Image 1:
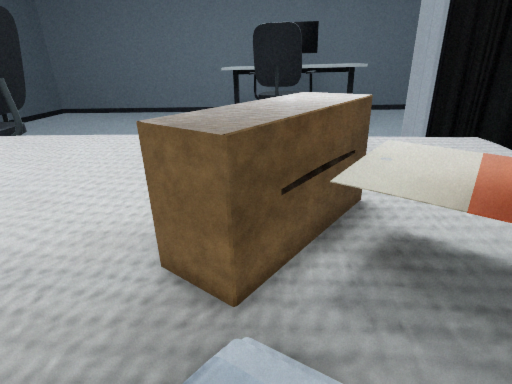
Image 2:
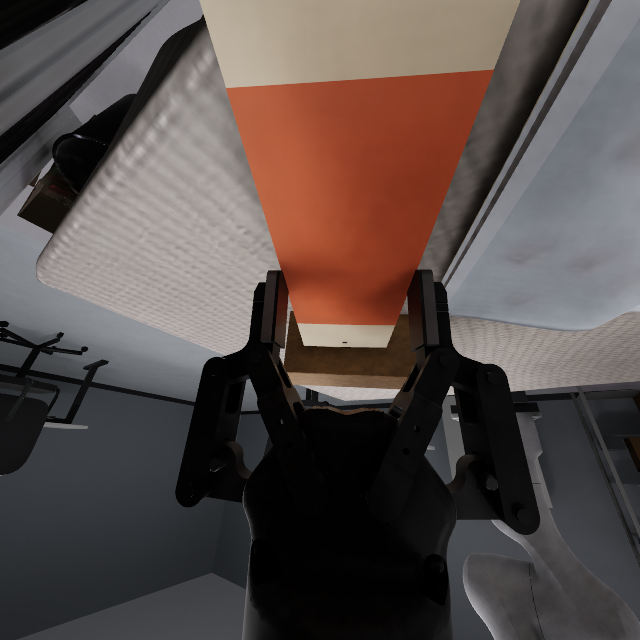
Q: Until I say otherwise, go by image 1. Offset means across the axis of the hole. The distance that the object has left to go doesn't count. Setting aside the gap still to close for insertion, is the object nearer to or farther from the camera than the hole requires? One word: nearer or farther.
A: nearer
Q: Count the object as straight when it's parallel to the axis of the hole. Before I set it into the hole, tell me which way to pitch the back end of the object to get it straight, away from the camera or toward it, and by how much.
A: Toward the camera by 2°
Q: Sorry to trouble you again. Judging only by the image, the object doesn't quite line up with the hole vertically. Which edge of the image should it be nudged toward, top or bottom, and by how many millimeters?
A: Bottom, 7.4 mm
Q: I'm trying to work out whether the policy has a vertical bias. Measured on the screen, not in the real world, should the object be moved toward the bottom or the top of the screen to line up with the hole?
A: Bottom
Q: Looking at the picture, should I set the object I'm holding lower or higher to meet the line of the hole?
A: lower
